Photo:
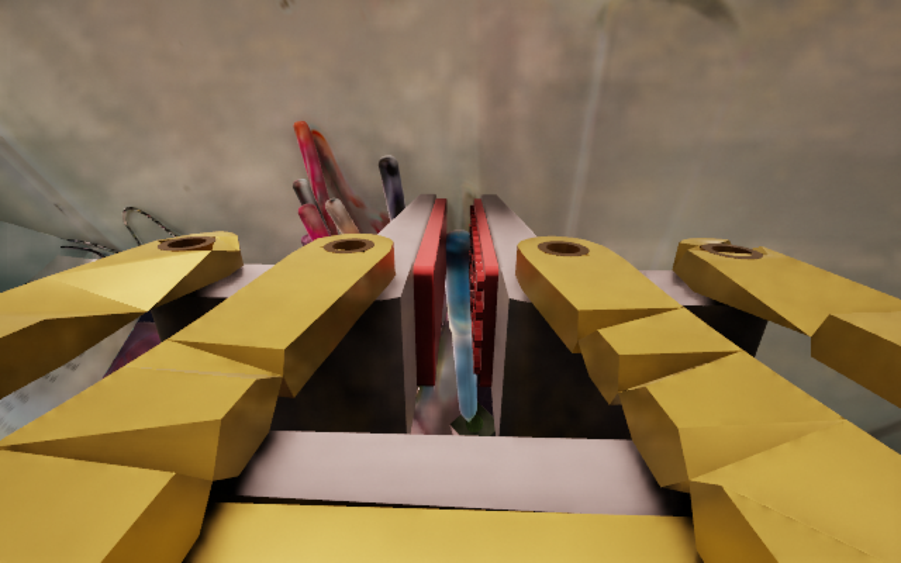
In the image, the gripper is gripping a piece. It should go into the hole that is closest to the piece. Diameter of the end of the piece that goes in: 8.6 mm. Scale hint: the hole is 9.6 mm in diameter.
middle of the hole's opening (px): (474, 423)
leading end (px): (468, 420)
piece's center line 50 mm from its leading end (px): (466, 375)
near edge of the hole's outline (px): (476, 432)
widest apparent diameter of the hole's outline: 18 px
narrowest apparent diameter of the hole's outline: 18 px
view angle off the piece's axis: 21.5°
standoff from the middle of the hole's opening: 5 mm
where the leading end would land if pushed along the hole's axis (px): (469, 424)
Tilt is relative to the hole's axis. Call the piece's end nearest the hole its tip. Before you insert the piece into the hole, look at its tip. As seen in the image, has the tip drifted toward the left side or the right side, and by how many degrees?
The left side, 3.6 degrees
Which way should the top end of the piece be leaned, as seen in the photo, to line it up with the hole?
Left
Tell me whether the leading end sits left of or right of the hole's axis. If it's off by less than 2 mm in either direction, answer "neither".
left
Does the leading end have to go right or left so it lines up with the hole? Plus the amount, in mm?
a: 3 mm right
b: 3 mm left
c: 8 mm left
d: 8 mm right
a
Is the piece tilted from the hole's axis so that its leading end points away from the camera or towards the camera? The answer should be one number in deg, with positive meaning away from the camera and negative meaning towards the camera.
1.2
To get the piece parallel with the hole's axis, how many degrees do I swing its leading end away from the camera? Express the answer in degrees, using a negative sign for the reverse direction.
-1.2
